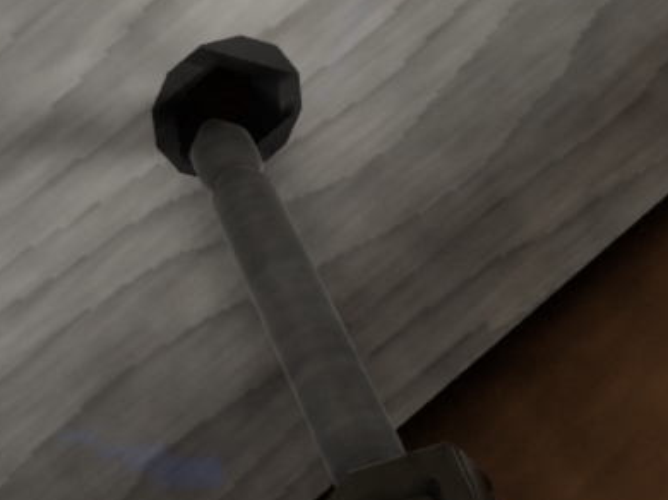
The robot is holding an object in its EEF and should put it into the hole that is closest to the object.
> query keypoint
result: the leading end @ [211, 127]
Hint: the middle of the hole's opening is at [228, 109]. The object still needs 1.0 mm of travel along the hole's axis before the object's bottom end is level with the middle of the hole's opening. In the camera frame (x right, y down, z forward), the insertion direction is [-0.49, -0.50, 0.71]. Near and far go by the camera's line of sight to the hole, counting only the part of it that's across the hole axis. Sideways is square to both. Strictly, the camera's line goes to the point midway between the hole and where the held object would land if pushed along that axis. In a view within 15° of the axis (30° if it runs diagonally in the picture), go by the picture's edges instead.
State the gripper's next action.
Swing the object's back end 9° right, pivoting on its leading end. Shift the object 1.6 mm right. Then push it straight in.
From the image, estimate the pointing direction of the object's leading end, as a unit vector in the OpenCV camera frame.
[-0.38, -0.59, 0.71]
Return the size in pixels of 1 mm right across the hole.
15.7
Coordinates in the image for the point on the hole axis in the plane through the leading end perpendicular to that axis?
[234, 116]
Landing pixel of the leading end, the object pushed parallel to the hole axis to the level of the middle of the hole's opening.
[205, 120]
